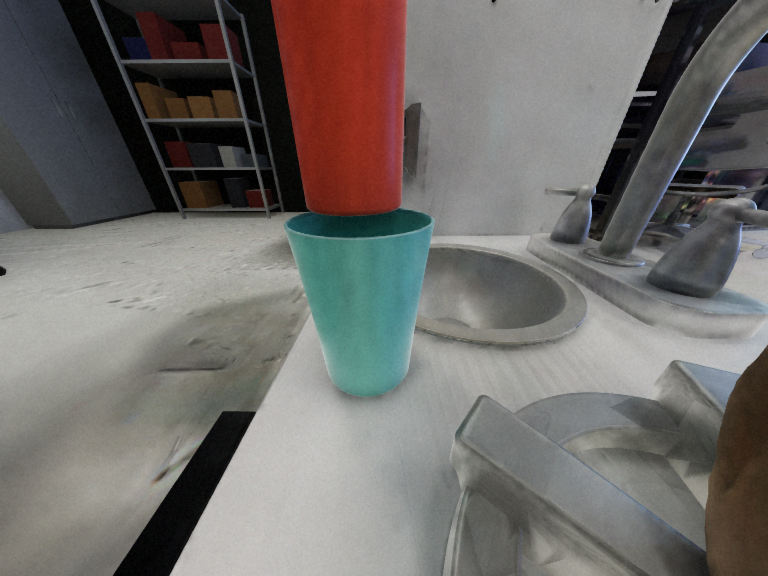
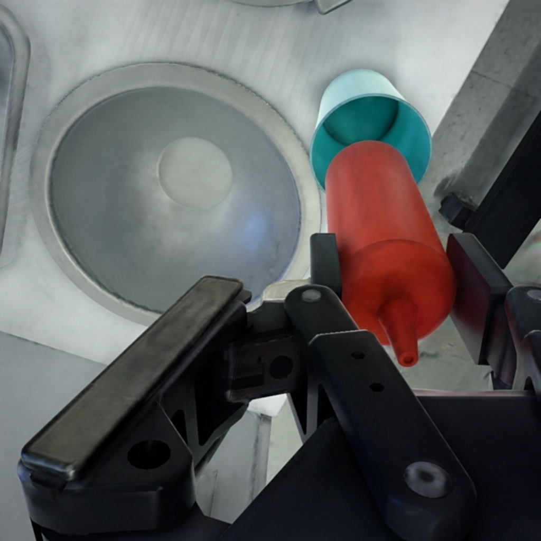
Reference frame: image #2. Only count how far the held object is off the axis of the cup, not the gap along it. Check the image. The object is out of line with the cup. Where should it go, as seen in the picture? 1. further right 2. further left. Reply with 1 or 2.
1
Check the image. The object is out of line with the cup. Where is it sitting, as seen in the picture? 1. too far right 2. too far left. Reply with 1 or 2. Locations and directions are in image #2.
2
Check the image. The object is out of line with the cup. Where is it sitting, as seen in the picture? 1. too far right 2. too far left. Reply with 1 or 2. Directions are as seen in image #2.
2
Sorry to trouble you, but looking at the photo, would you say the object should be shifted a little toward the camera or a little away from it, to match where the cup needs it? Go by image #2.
toward
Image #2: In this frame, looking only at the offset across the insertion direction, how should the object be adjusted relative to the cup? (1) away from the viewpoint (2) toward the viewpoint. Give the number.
2
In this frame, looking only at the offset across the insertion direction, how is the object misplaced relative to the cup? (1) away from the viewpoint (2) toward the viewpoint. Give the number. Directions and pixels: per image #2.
1
